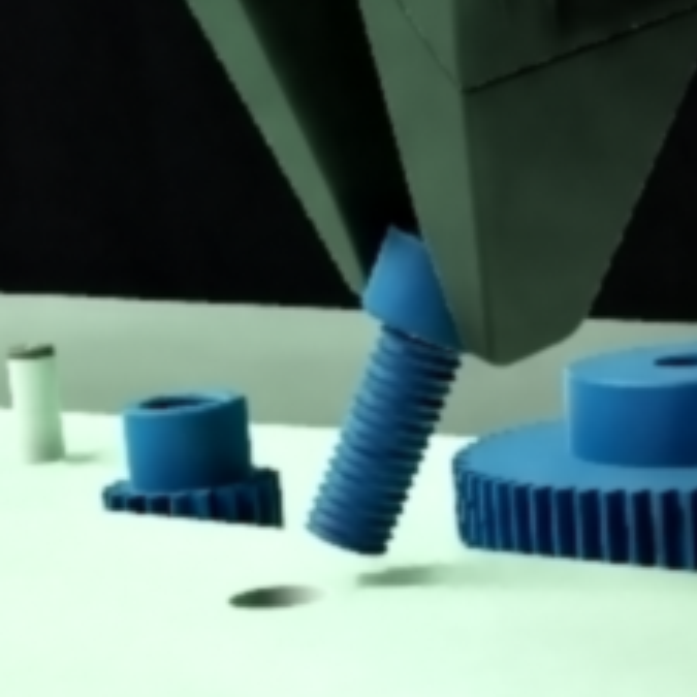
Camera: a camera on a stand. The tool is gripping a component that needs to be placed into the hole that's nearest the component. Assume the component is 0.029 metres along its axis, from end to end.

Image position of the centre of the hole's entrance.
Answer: (279,595)
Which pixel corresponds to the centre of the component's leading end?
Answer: (344,539)
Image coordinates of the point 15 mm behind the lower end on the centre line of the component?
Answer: (402,387)
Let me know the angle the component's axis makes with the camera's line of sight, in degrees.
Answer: 77.2
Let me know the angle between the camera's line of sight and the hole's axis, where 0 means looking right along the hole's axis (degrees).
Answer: 77.2
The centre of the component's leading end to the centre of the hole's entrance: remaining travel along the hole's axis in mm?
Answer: 3.7 mm
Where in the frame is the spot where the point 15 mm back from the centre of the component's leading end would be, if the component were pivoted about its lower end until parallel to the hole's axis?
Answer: (330,376)
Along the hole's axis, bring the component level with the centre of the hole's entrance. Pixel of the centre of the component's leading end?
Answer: (347,578)
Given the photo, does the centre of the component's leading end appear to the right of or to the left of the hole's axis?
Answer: right
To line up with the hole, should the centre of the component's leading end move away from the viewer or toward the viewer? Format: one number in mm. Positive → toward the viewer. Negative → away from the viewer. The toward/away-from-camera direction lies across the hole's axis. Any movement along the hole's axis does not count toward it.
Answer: 4.7
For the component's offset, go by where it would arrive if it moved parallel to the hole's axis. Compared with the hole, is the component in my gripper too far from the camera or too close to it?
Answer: It's too far from the camera.
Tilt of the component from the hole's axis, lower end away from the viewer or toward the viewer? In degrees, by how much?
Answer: 3.0° away
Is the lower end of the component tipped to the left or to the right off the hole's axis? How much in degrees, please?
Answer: 25.3° left
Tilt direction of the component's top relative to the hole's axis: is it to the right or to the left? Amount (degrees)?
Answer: 25.3° right
